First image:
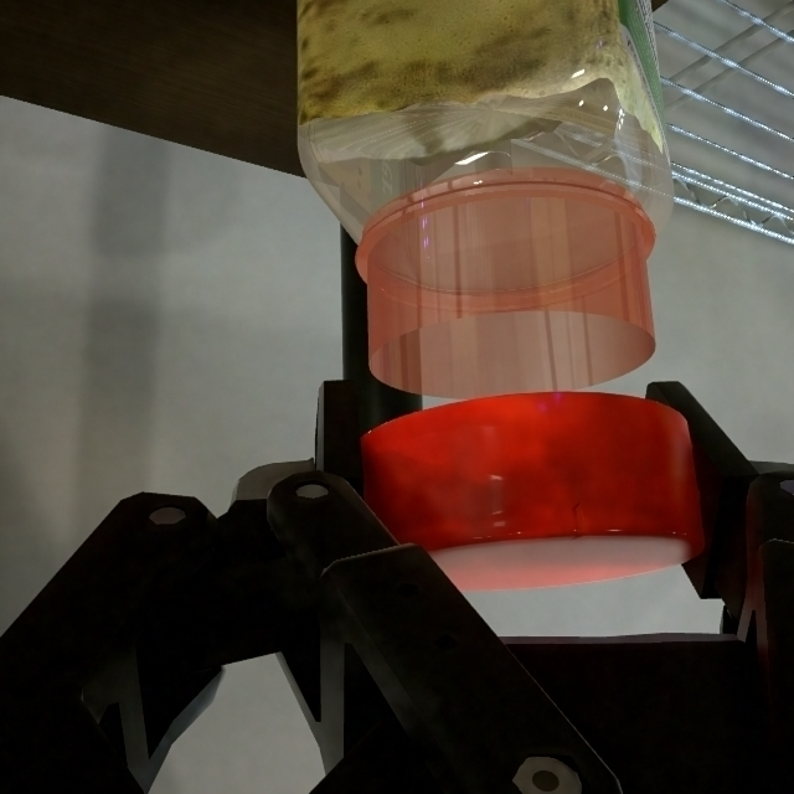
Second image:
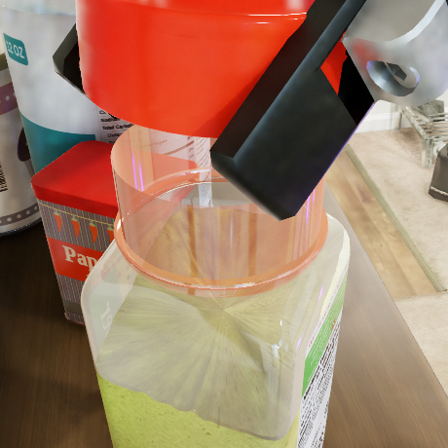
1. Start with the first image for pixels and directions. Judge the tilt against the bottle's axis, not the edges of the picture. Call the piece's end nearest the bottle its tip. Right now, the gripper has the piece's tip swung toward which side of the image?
Left
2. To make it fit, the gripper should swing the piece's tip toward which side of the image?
Right
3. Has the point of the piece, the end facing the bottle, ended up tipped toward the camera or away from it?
Away from it
